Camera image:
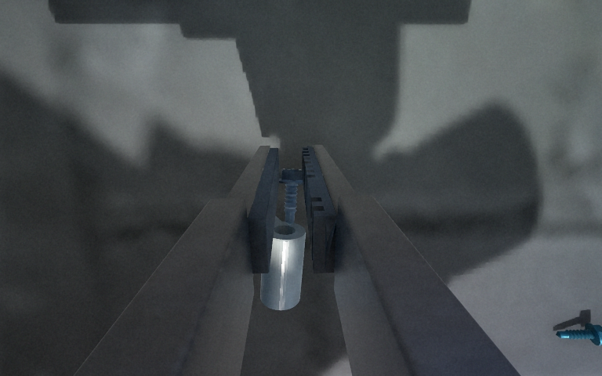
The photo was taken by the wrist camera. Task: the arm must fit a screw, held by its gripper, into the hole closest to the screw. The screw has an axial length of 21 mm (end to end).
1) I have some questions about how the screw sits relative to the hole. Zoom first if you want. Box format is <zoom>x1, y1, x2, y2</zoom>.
<zoom>250, 140, 350, 240</zoom>
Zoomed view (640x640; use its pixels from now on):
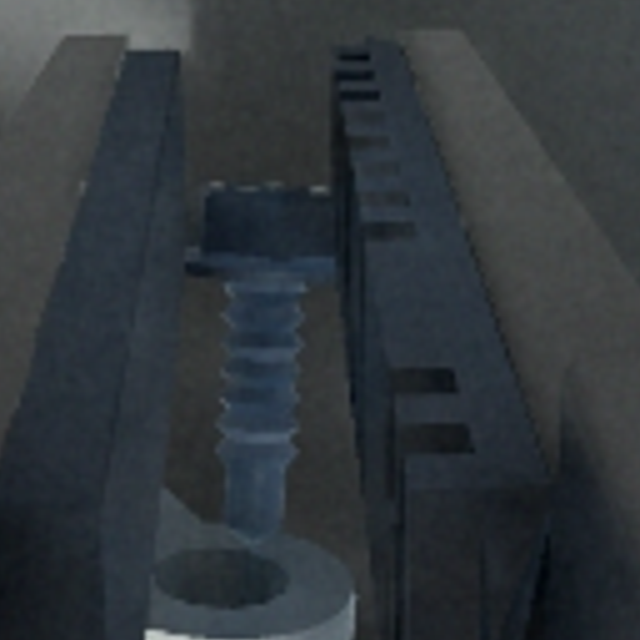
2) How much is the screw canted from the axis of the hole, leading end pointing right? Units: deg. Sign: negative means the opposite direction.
1
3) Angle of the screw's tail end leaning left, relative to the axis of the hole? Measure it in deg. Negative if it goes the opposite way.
1
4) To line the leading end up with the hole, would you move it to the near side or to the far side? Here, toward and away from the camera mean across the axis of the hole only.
Near side
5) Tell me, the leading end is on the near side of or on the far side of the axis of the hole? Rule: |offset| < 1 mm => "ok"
Far side
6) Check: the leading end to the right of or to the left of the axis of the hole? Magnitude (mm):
Right, 2 mm
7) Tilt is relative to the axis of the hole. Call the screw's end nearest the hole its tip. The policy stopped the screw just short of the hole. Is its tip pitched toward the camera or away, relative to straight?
Its tip is pitched toward the camera.
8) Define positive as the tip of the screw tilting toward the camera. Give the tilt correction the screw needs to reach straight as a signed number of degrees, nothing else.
-9
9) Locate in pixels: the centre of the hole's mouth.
[220, 577]
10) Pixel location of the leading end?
[251, 549]
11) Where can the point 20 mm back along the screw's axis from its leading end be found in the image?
[269, 201]
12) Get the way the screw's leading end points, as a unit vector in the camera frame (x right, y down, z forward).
[-0.06, 0.99, 0.13]
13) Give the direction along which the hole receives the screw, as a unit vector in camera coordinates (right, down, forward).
[-0.08, 0.96, 0.28]
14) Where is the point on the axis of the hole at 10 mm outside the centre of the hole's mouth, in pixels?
[231, 406]
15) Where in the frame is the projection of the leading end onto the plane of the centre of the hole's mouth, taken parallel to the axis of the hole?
[251, 550]
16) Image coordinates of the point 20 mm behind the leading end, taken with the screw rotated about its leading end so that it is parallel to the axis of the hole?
[274, 210]
